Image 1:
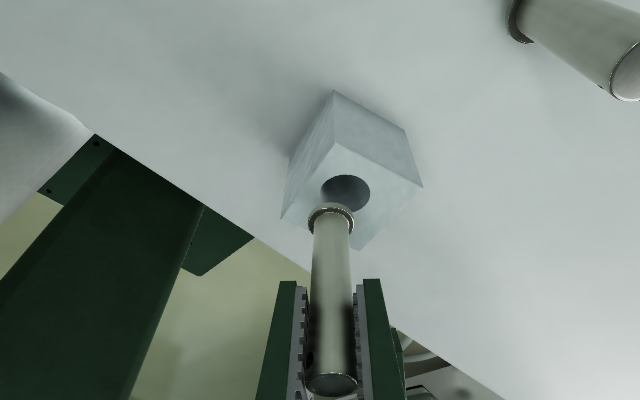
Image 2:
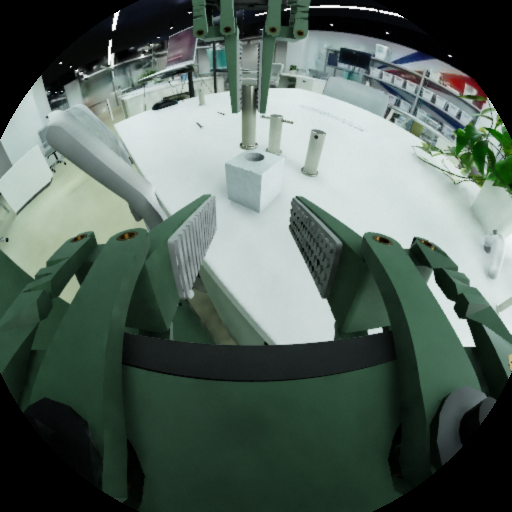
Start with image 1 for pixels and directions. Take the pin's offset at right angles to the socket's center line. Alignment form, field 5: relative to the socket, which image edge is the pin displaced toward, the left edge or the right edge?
Left edge
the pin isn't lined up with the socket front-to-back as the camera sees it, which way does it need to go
forward, toward the camera
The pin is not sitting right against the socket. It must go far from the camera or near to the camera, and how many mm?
Near to the camera, by 2.1 mm.
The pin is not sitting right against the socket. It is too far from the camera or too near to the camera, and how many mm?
Too far from the camera, by 2.1 mm.
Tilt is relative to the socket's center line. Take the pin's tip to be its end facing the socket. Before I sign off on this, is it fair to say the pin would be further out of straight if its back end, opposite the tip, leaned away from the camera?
No
